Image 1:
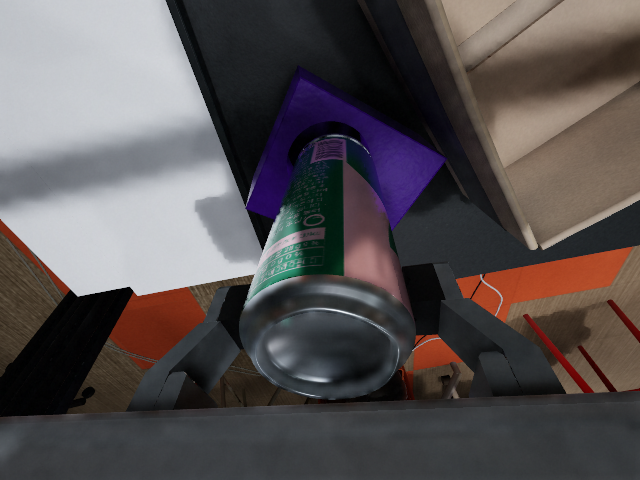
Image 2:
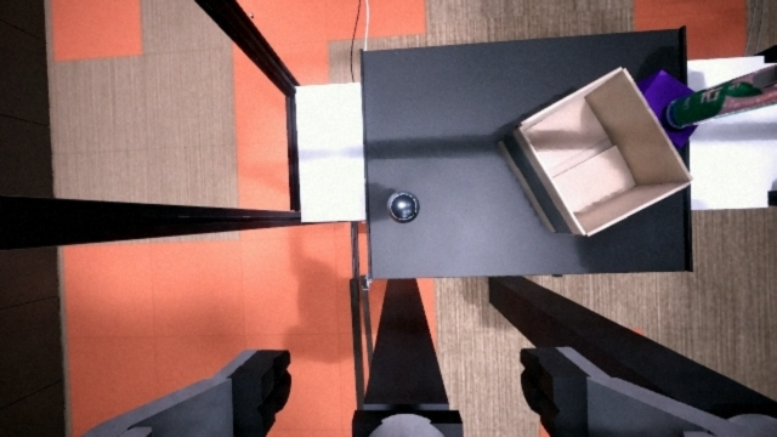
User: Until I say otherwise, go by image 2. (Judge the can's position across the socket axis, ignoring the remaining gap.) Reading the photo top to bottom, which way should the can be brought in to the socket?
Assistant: Toward the bottom
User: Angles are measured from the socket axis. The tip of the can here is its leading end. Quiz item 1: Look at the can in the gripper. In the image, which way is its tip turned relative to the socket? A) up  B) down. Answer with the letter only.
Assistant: A
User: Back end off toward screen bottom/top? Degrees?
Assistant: Toward screen bottom, 5°
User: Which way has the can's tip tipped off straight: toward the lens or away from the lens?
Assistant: Toward the lens, by 7°.
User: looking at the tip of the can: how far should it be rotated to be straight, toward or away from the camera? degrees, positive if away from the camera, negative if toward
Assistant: +7°
